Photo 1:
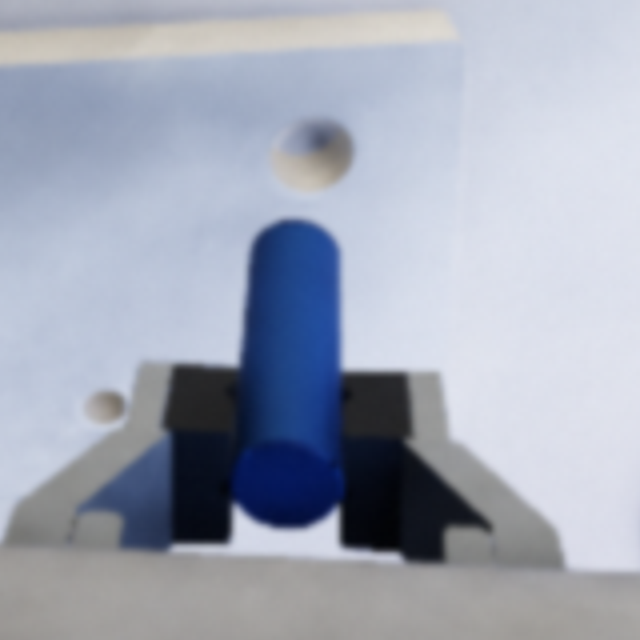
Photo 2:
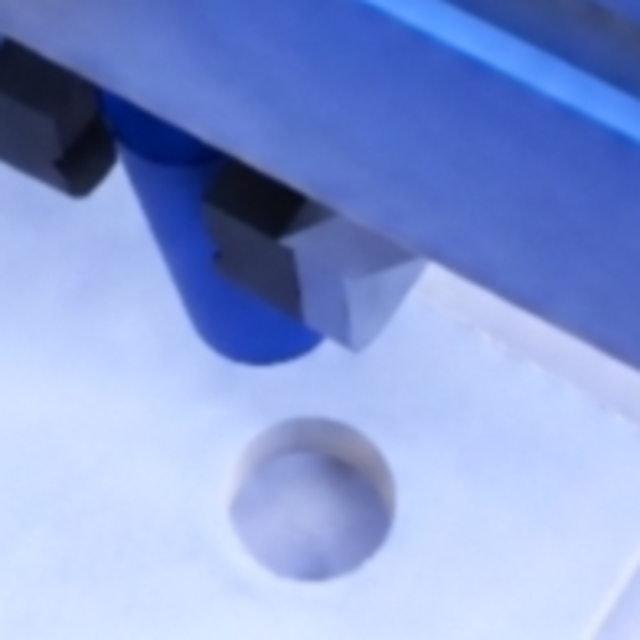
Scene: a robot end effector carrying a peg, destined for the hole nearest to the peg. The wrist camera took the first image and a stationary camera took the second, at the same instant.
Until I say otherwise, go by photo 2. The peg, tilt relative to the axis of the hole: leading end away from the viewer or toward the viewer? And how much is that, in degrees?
Toward, 4°
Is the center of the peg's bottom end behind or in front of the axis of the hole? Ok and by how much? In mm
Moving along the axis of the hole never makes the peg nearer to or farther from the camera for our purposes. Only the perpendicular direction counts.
Behind, 10 mm
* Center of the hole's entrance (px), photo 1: [312, 155]
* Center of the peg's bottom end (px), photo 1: [295, 256]
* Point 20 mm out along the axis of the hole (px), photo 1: [328, 214]
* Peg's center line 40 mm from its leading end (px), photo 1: [288, 435]
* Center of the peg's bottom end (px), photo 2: [266, 290]
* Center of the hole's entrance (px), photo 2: [309, 499]
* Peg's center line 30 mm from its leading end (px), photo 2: [219, 167]
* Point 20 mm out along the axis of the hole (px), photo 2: [313, 447]
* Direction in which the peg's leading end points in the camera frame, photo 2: [0.20, 0.34, 0.92]
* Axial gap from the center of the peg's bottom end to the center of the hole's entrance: 40 mm
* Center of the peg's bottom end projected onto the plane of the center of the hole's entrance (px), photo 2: [263, 403]
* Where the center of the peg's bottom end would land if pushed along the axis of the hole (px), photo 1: [266, 132]
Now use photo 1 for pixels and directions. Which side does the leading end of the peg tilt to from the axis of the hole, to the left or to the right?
Right
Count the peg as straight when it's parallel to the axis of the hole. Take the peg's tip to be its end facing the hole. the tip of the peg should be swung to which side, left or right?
left
